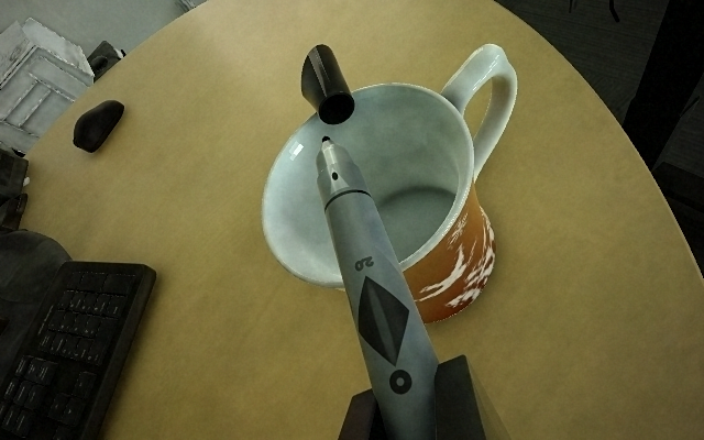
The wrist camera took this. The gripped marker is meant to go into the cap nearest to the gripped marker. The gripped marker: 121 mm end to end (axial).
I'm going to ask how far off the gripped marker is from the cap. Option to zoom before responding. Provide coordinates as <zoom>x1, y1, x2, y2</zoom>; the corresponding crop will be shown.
<zoom>220, 10, 400, 190</zoom>
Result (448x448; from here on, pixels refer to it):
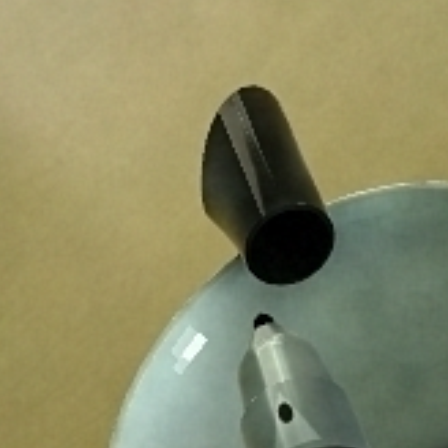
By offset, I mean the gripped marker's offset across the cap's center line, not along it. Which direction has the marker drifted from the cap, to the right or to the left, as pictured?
It has drifted to the left.
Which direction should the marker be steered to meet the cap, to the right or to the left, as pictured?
It should be steered to the right.
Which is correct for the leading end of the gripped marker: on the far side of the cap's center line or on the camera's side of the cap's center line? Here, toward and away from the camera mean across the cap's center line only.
Camera's side
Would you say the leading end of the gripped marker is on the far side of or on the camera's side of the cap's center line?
Camera's side
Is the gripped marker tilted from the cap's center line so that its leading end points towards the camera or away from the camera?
Away
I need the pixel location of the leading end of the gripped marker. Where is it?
[259, 311]
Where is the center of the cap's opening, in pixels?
[290, 246]
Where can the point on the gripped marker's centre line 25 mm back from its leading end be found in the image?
[298, 426]
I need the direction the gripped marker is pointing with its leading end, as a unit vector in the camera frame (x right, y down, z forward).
[-0.25, -0.76, 0.60]
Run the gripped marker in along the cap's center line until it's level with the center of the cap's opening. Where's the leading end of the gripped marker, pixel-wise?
[228, 229]
